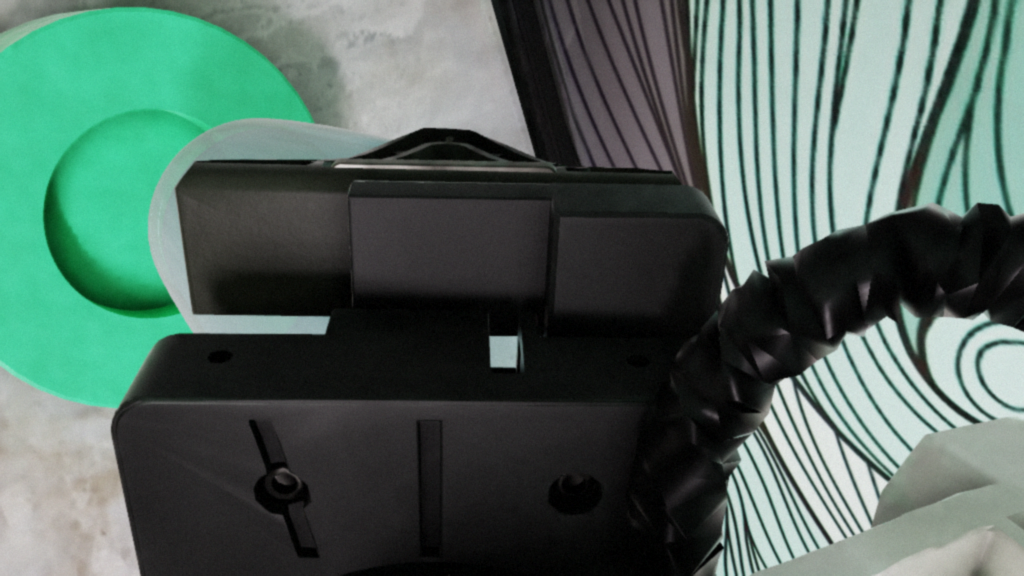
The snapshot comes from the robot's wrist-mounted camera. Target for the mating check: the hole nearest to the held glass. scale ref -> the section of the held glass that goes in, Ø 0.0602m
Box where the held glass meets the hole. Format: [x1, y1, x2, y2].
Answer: [0, 0, 560, 560]
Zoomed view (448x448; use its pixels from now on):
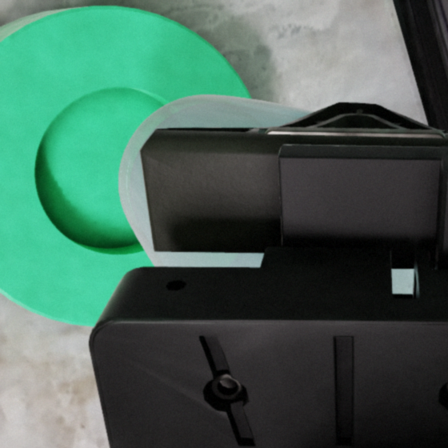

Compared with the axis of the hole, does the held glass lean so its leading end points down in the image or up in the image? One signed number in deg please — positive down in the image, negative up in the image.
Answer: -8.9

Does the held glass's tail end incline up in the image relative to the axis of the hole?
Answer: No

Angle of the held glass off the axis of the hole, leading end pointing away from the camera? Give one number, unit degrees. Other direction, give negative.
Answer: -5.1

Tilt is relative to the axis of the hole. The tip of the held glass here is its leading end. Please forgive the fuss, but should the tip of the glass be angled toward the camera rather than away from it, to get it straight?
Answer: No

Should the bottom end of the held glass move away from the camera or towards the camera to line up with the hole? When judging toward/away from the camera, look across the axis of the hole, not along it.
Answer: Towards

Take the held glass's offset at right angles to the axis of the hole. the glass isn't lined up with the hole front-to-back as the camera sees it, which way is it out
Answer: back, away from the camera

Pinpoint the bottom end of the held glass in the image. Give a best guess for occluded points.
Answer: (197, 173)

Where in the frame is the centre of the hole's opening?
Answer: (125, 172)

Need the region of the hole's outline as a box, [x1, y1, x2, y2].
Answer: [34, 86, 204, 254]

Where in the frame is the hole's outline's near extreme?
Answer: (39, 144)

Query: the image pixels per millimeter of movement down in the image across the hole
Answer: 2.7

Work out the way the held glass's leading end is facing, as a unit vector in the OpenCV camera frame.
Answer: [-0.65, -0.35, 0.67]

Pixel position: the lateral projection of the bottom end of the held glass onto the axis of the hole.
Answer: (158, 184)

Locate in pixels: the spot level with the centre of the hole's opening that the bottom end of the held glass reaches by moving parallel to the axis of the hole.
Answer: (162, 162)
